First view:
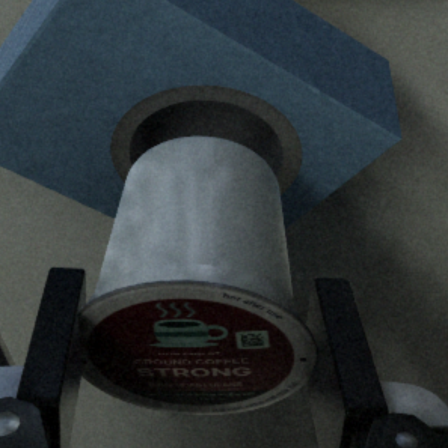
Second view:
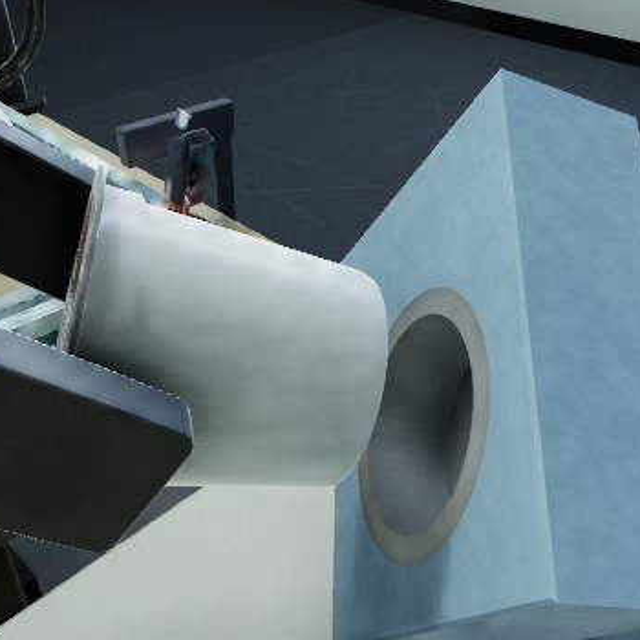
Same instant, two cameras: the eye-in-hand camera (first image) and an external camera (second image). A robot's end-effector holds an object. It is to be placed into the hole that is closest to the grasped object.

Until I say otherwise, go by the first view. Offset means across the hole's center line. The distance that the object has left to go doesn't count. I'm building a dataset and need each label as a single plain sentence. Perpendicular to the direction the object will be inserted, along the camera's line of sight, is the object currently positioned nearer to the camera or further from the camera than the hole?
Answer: It is positioned nearer to the camera.

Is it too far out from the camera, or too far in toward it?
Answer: Too far in toward the camera, 6.5 mm.
